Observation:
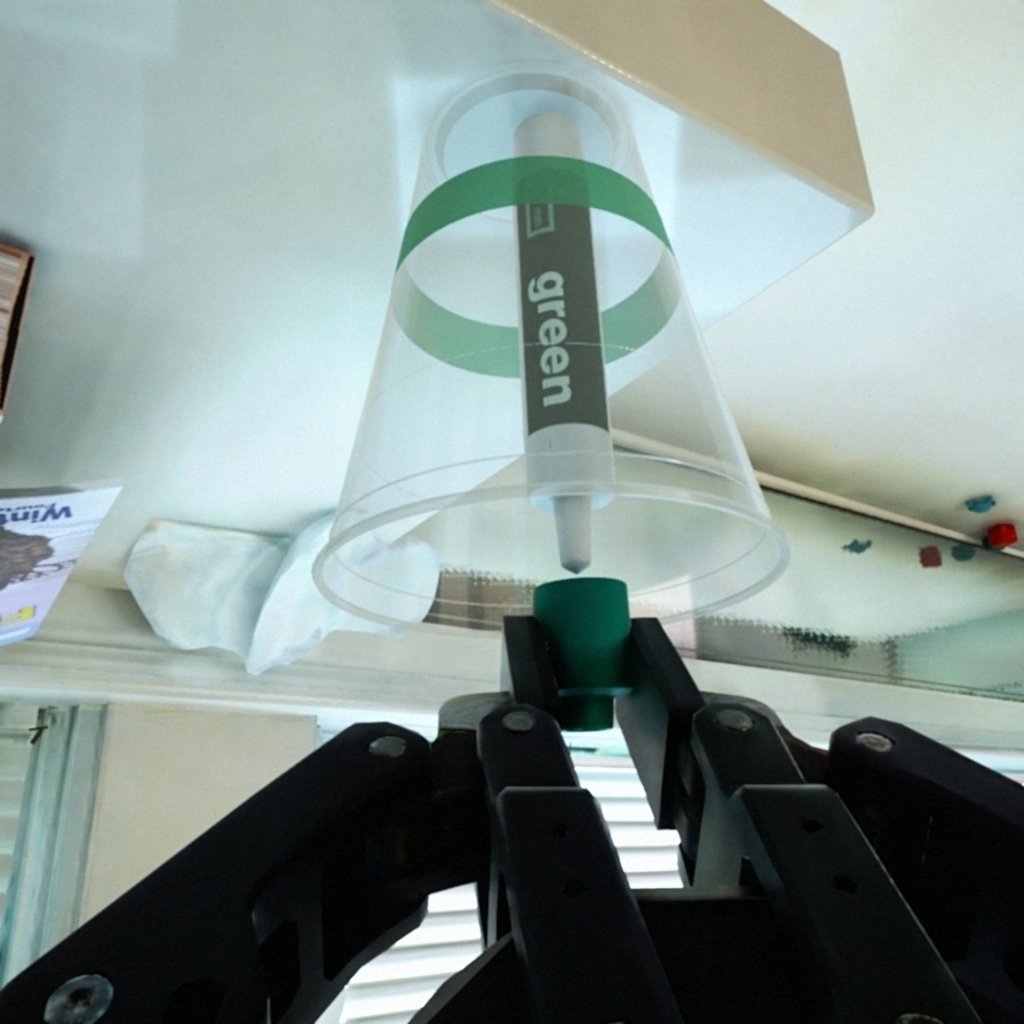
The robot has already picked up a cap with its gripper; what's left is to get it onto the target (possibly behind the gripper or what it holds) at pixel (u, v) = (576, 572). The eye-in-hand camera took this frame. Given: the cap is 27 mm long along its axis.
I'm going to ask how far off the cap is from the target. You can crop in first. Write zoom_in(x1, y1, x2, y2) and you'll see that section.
zoom_in(480, 500, 710, 730)
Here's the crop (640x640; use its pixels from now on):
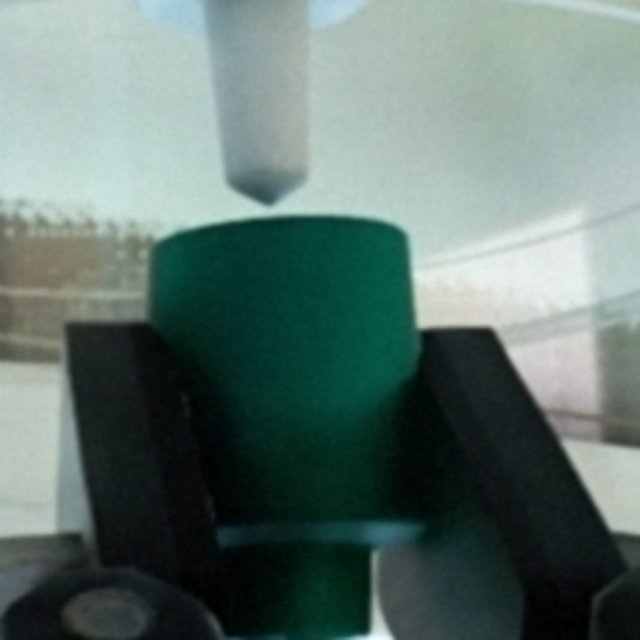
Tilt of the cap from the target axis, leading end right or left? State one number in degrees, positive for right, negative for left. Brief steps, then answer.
Leading end at (276, 238)
20 mm back along its center line: (287, 531)
If it were straight, that would be at (295, 528)
The difference has a component of 7.9 px left
At about 15.07 px/mm, that's 7.9 / 15.07 = 0.5 mm
Its tail end leans asin(0.5 / 20) = 1° that way, so its leading end points right
=> +1
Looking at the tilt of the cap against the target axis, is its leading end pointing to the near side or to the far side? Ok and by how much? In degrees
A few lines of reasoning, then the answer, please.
If it were straight, the cap would be seen about 73° from end-on
It's seen about 77° from end-on
Its tail end leans 77 - 73 = 4° to the far side, so its leading end points to the near side
=> 4° to the near side
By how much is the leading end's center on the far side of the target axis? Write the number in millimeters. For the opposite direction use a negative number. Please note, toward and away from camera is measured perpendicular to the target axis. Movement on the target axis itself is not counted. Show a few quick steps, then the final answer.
Leading end at (276, 238), target at (268, 200)
Gap along the axis ≈ 2.3 mm
Pushed straight on, it lands at (274, 207)
Its miss has a component of 7.3 px to the far side
Scale that way ≈ 4.41 px/mm
Offset = 7.3 / 4.41 = 1.7 mm
=> +1.7
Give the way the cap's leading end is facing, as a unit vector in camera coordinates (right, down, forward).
[-0.01, -0.95, 0.31]
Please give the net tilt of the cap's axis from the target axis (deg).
4
